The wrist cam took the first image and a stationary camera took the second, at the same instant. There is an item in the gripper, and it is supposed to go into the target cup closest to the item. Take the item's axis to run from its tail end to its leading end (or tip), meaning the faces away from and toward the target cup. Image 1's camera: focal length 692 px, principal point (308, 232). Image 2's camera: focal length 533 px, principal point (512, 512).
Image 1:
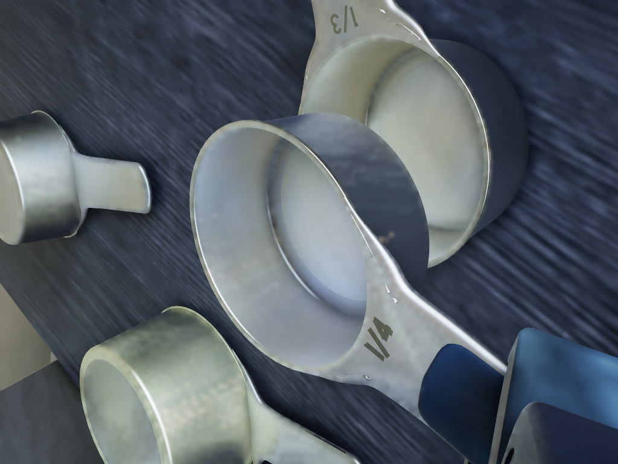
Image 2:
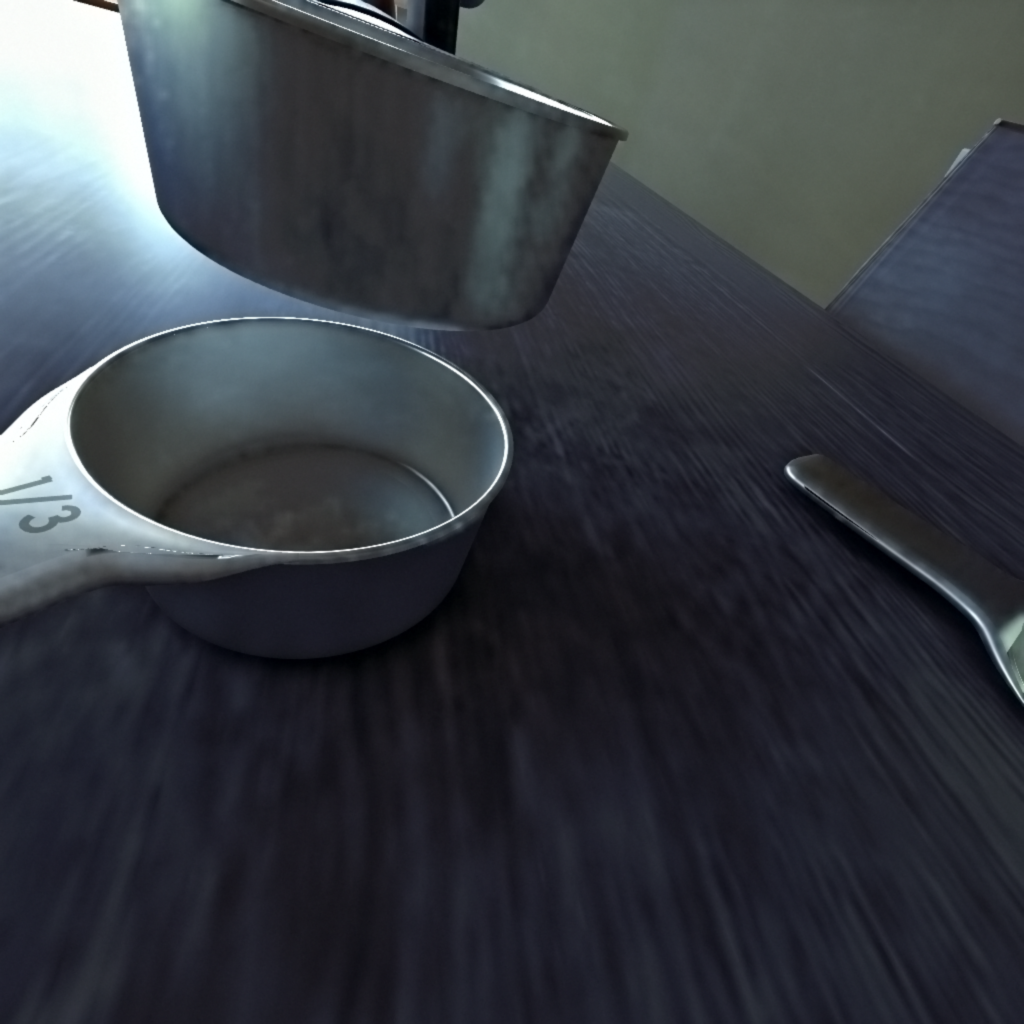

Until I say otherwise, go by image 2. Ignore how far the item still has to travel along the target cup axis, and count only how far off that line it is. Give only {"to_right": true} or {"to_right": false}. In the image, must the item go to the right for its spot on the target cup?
{"to_right": false}
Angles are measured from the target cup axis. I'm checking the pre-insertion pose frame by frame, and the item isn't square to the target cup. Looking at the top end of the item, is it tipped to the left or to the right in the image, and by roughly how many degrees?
To the right, about 4°
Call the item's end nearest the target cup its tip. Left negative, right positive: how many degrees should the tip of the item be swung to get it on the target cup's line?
4°
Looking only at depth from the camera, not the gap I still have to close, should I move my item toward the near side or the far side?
Toward the near side.
